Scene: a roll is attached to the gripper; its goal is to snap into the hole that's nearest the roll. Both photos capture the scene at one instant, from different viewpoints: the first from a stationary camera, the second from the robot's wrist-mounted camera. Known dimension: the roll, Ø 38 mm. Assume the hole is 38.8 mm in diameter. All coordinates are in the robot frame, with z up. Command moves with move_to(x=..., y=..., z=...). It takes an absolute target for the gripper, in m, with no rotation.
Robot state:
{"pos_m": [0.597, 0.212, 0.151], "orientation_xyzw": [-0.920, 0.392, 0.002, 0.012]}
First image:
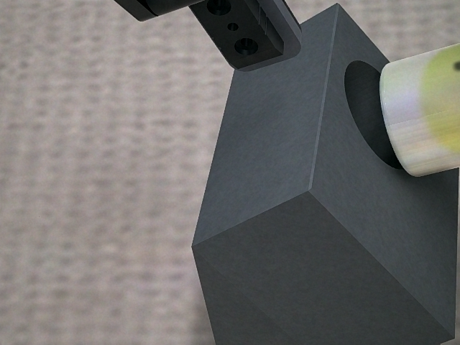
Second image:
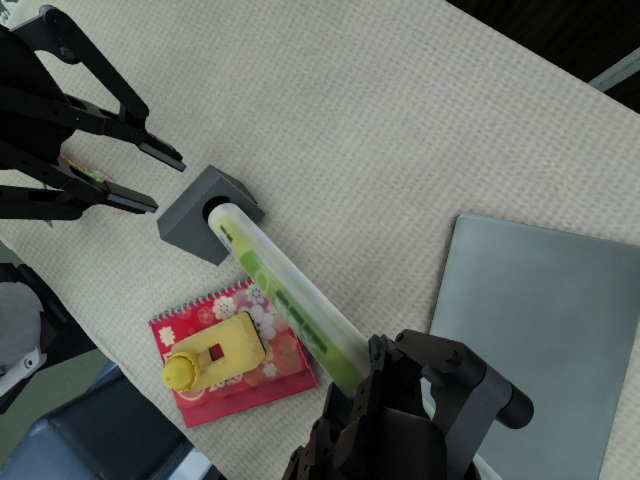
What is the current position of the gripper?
[0.597, 0.212, 0.151]
